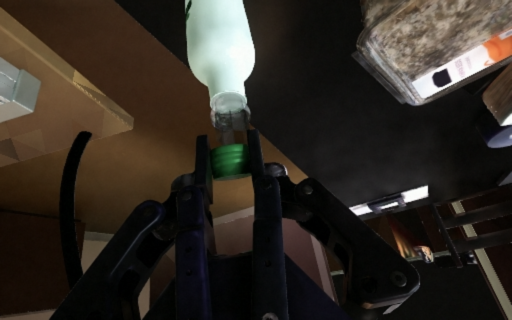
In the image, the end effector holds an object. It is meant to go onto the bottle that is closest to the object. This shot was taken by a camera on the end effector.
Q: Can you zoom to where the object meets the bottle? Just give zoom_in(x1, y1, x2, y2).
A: zoom_in(170, 100, 270, 200)
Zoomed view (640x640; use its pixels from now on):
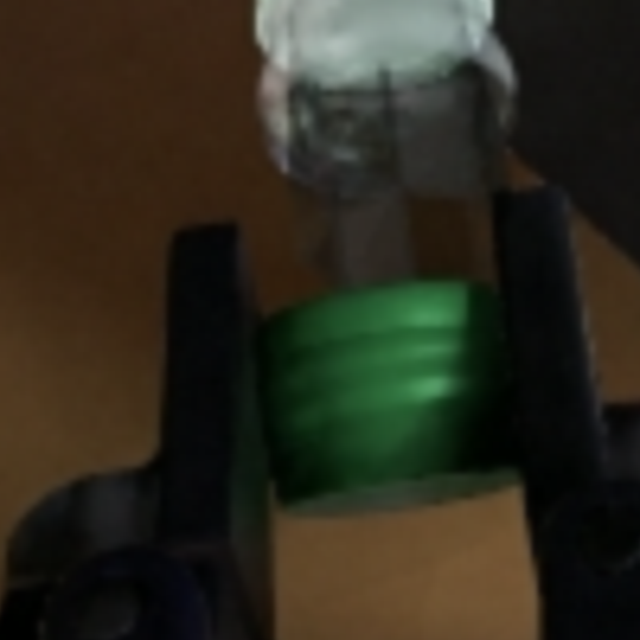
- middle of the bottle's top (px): x=408, y=245
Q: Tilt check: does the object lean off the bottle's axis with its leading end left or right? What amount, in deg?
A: 0 degrees
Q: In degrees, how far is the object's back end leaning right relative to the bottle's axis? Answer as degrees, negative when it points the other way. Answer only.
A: 0
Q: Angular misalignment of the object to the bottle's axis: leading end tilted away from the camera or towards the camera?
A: towards
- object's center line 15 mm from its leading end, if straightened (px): x=404, y=457
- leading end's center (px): x=385, y=312
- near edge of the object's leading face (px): x=379, y=280
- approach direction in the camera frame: [-0.16, -0.89, 0.44]
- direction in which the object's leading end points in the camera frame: [-0.15, -0.98, 0.16]
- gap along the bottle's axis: 0.7 cm
